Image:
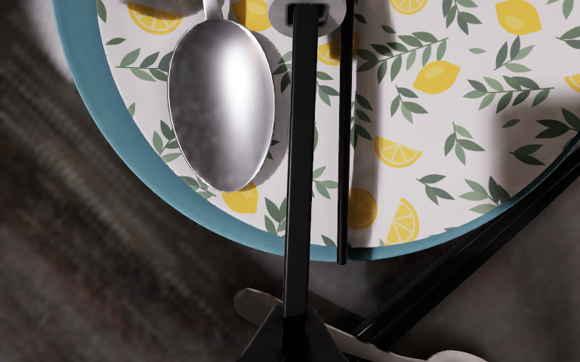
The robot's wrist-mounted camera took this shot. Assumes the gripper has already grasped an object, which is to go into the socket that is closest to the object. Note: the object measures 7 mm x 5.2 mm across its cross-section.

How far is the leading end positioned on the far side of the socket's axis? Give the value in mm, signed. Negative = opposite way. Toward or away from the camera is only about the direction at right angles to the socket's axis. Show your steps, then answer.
Leading end at x=306, y=8, socket at x=306, y=15
Gap along the axis ≈ 0.7 mm
Pushed straight in, it lands at x=306, y=5
Its miss has a component of 10.0 px toward the camera
Scale that way ≈ 2.39 px/mm
Offset = 10.0 / 2.39 = 4.2 mm
Final answer: -4.2

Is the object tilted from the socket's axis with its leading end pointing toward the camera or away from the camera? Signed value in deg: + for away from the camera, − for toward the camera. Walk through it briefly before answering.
If it were straight, the object would be seen about 51° from end-on
It's seen about 63° from end-on
Its tail end leans 63 - 51 = 12° away from the camera, so its leading end points toward the camera
Final answer: -12

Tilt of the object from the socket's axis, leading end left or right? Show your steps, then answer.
Leading end at x=306, y=8
50 mm back along its center line: x=299, y=184
If it were straight, that would be at x=311, y=180
The difference has a component of 12.5 px left
At about 3.73 px/mm, that's 12.5 / 3.73 = 3.4 mm
Its tail end leans asin(3.4 / 50) = 4° that way, so its leading end points right
Final answer: Right

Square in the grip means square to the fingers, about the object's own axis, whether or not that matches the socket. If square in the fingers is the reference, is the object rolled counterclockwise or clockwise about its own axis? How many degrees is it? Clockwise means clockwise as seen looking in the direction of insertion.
4 degrees clockwise

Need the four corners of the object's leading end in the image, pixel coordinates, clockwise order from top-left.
x=294, y=2, x=319, y=4, x=317, y=13, x=293, y=11

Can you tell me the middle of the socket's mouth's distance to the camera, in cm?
11.2 cm
